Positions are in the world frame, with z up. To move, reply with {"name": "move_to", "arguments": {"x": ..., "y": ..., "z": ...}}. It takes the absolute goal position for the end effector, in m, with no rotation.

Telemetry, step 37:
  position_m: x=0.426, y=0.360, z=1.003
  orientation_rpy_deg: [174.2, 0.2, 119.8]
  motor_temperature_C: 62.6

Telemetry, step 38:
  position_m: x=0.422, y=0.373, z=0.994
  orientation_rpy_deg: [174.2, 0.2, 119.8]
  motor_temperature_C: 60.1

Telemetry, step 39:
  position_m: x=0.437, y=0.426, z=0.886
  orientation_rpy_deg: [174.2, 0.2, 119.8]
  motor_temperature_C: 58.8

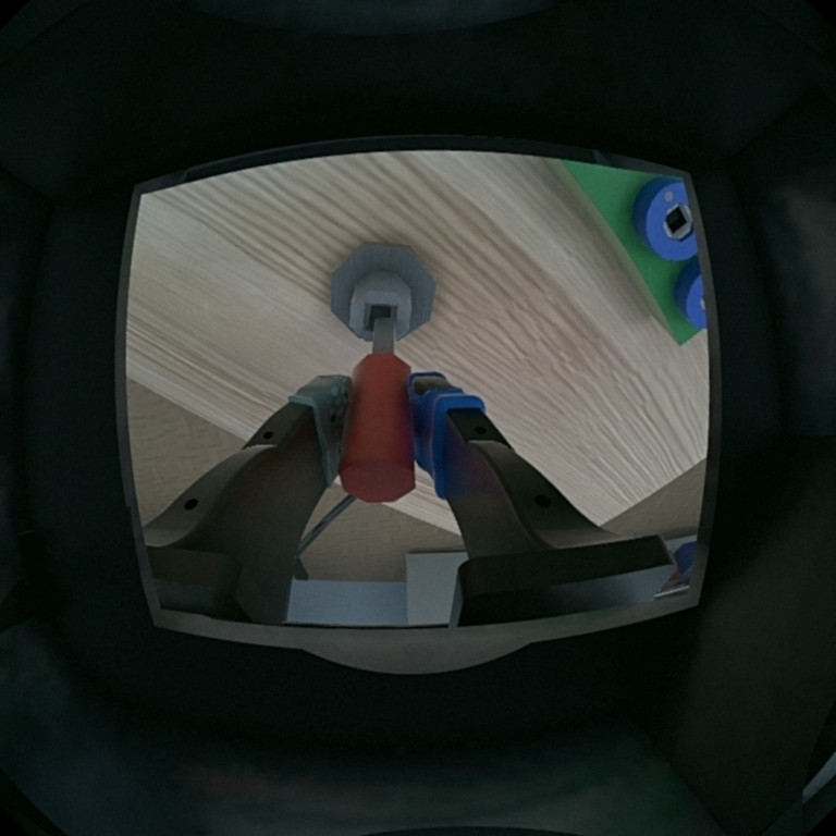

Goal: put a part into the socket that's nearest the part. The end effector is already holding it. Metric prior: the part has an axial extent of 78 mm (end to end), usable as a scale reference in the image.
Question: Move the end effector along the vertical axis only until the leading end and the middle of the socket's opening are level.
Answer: {"name": "move_to", "arguments": {"x": 0.437, "y": 0.426, "z": 0.884}}
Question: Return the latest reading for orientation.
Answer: [174.2, 0.2, 119.8]
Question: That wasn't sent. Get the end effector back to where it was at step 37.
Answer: {"name": "move_to", "arguments": {"x": 0.426, "y": 0.360, "z": 1.003}}
